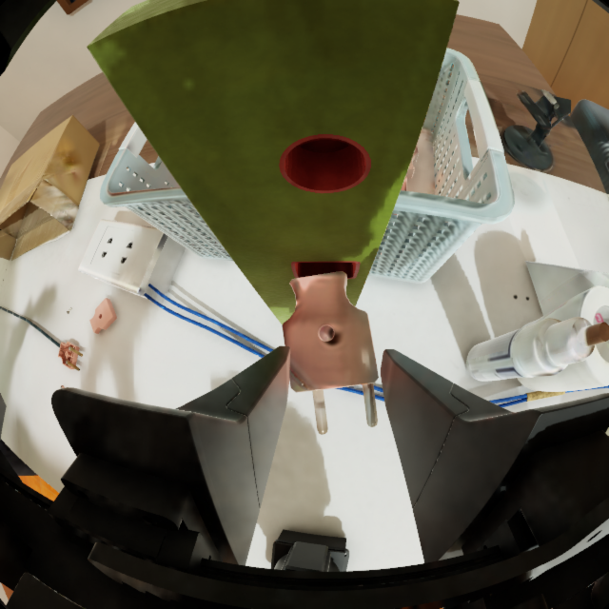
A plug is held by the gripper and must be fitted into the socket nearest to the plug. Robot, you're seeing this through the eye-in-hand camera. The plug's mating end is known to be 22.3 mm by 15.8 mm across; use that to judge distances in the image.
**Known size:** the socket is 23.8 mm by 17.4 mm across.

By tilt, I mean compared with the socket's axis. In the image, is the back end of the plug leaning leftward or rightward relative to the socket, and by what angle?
Rightward, 7°
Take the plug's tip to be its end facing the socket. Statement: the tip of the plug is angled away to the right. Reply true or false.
false
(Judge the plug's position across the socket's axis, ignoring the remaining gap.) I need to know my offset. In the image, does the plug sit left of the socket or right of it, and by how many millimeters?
Left of it, 2.6 mm
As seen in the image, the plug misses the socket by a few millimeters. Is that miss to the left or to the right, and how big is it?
To the left, 2.6 mm
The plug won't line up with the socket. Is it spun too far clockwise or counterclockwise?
It's spun 6° too far counterclockwise.
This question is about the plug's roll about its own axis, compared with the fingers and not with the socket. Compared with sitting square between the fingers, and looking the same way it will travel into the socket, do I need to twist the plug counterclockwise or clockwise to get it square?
clockwise
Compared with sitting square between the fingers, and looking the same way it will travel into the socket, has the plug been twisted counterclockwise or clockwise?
counterclockwise
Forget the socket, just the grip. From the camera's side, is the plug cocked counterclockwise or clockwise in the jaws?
counterclockwise
